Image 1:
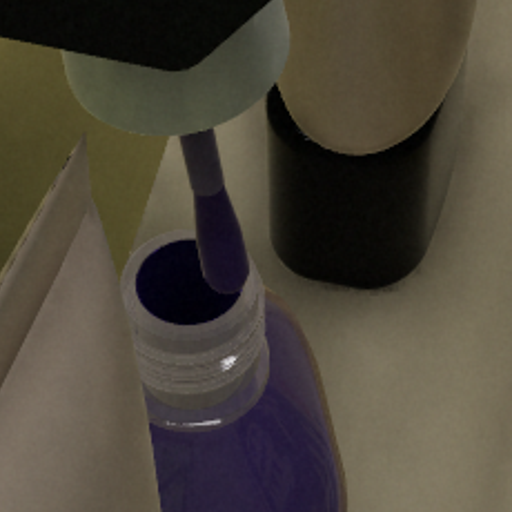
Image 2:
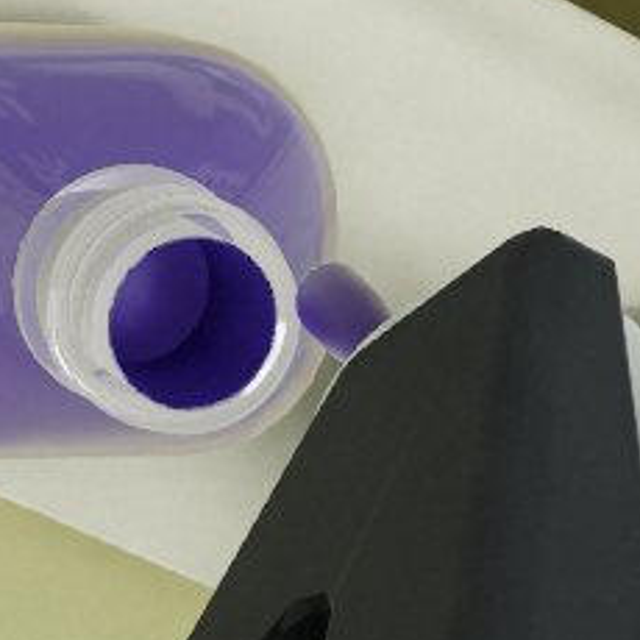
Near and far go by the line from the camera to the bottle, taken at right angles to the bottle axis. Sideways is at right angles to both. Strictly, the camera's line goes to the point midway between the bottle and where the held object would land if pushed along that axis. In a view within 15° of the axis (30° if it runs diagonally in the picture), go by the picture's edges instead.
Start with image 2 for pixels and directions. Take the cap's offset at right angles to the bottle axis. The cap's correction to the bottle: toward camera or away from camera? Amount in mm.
Toward camera, 3.2 mm.

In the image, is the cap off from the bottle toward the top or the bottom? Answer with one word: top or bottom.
top

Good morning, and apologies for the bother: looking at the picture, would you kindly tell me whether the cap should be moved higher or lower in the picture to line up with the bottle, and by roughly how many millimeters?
Lower, by 4.8 mm

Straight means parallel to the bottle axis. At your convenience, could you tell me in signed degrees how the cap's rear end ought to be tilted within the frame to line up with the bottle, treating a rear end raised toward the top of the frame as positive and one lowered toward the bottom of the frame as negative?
+7°

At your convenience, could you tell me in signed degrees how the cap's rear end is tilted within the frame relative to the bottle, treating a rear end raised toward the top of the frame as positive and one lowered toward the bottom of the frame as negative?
-7°

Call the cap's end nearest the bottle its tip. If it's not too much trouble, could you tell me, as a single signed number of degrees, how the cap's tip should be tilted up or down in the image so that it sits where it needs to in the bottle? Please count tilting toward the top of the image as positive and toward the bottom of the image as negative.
-7°
